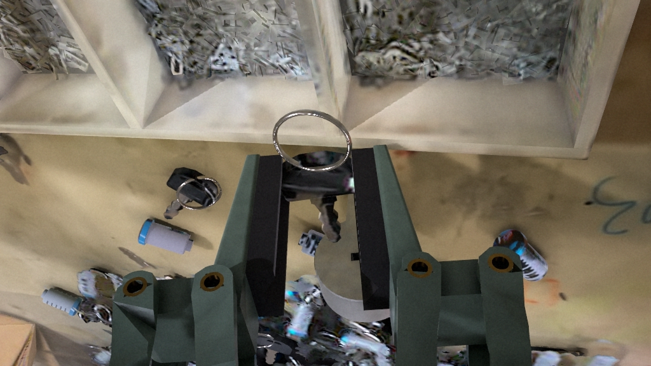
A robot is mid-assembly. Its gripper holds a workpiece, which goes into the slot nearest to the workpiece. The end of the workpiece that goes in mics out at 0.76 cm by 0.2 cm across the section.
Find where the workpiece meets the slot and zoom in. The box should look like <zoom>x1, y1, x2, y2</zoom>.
<zoom>280, 160, 380, 260</zoom>
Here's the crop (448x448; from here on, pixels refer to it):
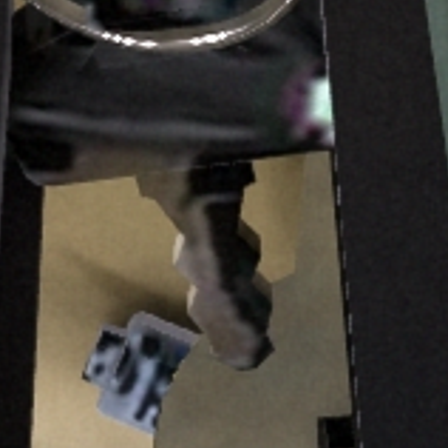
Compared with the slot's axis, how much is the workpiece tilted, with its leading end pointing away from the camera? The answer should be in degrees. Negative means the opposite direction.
6
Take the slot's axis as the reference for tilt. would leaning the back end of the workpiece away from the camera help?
yes
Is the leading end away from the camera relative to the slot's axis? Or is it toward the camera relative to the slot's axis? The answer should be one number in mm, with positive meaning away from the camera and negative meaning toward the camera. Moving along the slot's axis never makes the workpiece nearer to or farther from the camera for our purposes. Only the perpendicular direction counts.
2
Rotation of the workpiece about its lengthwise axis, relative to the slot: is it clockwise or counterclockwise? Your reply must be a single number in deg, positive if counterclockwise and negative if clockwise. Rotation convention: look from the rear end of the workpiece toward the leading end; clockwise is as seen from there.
2
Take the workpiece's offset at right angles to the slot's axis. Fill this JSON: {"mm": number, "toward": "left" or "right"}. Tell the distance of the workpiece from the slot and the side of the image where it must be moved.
{"mm": 10, "toward": "right"}
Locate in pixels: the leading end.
(246, 360)
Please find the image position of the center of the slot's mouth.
(371, 430)
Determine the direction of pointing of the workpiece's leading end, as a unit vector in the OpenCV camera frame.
[0.15, 0.58, 0.80]
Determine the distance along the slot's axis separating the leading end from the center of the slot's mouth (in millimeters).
12 mm
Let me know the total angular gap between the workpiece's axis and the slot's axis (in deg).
6°
